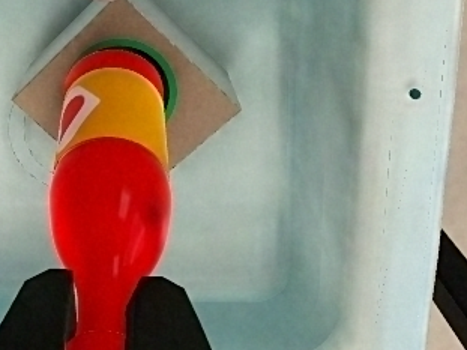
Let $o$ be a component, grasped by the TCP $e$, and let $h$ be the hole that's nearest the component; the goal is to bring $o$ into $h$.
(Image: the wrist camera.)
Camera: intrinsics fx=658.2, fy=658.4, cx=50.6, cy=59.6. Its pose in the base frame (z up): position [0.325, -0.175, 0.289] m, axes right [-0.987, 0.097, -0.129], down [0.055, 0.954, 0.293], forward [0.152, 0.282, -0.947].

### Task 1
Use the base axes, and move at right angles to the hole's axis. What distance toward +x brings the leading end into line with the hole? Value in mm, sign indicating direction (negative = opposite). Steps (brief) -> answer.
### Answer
Move to the right ≈ 2.4 mm, along [-0.99, 0.16, 0.00]
Move away from the viewer ≈ 2.8 mm, along [0.16, 0.99, 0.00]
x: 2.4 × -0.99 + 2.8 × 0.16 = -1.9 mm
Answer: -1.9
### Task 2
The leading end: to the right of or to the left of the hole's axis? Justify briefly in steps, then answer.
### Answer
Leading end at (113, 89), hole at (120, 92)
Gap along the axis ≈ 4.8 mm
Pushed straight in, it lands at (114, 84)
Its miss has a component of 6.8 px to the left
Scale that way ≈ 2.88 px/mm
Offset = 6.8 / 2.88 = 2.4 mm
Answer: Left
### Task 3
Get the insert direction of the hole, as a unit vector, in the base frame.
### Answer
[0.00, 0.00, -1.00]
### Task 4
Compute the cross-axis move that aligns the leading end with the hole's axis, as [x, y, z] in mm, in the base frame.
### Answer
[-1.9, 3.1, 0.0]
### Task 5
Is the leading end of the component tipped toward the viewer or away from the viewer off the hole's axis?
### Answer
Toward
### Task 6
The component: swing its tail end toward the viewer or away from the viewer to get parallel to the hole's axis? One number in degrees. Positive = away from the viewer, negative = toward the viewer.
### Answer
-14
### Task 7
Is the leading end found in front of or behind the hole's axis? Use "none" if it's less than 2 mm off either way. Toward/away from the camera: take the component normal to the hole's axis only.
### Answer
In front
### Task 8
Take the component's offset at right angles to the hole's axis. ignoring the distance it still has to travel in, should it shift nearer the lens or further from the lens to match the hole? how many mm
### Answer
further from the lens, 2.8 mm
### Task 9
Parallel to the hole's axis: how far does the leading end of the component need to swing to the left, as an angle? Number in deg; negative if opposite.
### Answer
-2
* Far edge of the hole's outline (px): (115, 137)
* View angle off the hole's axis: 20°
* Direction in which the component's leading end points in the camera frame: [0.10, -0.52, 0.85]
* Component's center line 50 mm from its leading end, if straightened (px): (106, 151)
